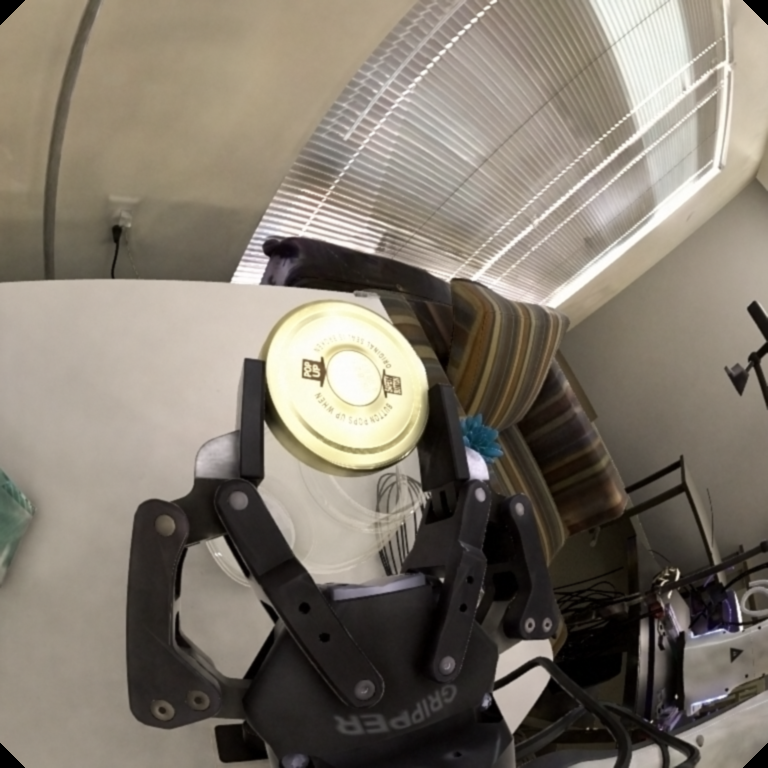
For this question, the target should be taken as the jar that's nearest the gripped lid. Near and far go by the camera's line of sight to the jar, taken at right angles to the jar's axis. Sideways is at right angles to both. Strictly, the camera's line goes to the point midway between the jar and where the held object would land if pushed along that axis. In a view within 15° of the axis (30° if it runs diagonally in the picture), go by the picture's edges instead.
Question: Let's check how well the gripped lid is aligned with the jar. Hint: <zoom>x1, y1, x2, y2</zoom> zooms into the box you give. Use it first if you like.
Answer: <zoom>110, 200, 540, 630</zoom>
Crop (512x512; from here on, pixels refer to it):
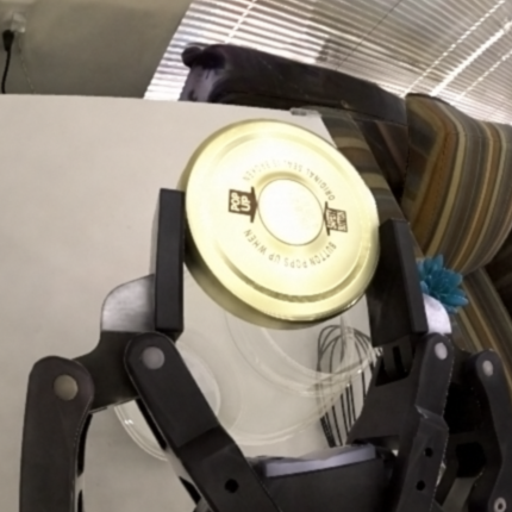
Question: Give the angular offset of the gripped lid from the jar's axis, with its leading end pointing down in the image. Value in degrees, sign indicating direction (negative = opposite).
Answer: -3
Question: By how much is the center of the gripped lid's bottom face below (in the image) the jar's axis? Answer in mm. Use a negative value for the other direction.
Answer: -28.0
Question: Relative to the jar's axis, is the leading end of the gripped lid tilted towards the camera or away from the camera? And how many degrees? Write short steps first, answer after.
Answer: Leading end at (278, 223)
10 mm back along its center line: (292, 210)
If it were straight, that would be at (295, 206)
The difference has a component of 4.6 px towards the camera
At about 2.27 px/mm, that's 4.6 / 2.27 = 2.0 mm
Its back end leans asin(2.0 / 10) = 12° that way, so its leading end points away from the camera
Final answer: Away, 12°
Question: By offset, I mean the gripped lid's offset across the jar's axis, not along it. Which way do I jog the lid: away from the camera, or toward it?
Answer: away
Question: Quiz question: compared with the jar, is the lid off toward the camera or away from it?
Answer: Toward it
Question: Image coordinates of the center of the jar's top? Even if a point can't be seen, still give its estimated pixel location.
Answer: (321, 299)
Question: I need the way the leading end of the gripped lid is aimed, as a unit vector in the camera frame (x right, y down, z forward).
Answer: [-0.50, 0.39, 0.77]
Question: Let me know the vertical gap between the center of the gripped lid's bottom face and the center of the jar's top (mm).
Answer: 13.5 mm
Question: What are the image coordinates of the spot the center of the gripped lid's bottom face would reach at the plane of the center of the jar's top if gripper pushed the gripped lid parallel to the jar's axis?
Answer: (257, 244)
